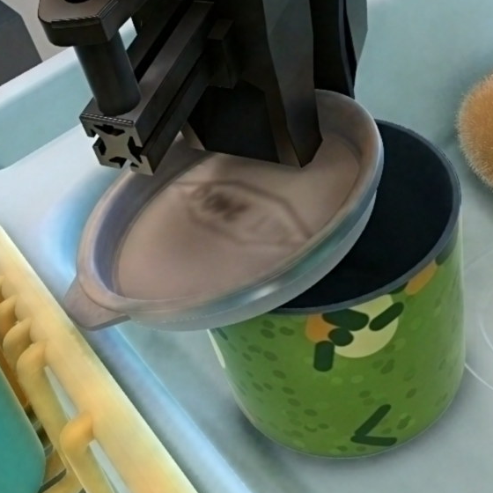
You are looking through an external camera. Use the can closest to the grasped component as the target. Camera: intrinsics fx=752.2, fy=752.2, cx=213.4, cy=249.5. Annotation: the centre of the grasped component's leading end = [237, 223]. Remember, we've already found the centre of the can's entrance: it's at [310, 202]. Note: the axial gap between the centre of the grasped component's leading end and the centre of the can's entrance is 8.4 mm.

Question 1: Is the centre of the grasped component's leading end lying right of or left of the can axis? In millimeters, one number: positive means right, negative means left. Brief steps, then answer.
Bottom at [237, 223], can at [310, 202]
Gap along the axis ≈ 8.4 mm
Pushed straight in, it lands at [246, 251]
Its miss has a component of 74.3 px left
Scale that way ≈ 4.64 px/mm
Offset = 74.3 / 4.64 = 16.0 mm
So: -16.0

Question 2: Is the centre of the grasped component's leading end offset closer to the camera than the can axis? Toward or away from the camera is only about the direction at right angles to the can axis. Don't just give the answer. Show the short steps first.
Bottom at [237, 223], can at [310, 202]
Gap along the axis ≈ 8.4 mm
Pushed straight in, it lands at [246, 251]
Its miss has a component of 31.2 px closer to the camera
Scale that way ≈ 3.14 px/mm
Offset = 31.2 / 3.14 = 9.9 mm
So: yes

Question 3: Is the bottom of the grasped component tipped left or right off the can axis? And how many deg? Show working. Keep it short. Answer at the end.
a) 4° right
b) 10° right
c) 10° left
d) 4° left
Bottom at [237, 223]
10 mm back along its center line: [216, 186]
If it were straight, that would be at [225, 186]
The difference has a component of 9.0 px left
At about 5.09 px/mm, that's 9.0 / 5.09 = 1.8 mm
Its top leans asin(1.8 / 10) = 10° that way, so its bottom points right
So: b

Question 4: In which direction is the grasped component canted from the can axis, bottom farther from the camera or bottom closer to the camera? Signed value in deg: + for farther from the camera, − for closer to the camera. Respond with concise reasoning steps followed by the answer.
Bottom at [237, 223]
10 mm back along its center line: [216, 186]
If it were straight, that would be at [225, 186]
The difference has a component of 3.3 px farther from the camera
At about 3.21 px/mm, that's 3.3 / 3.21 = 1.0 mm
Its top leans asin(1.0 / 10) = 6° that way, so its bottom points closer to the camera
So: -6
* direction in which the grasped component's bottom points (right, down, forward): [0.42, 0.70, 0.58]
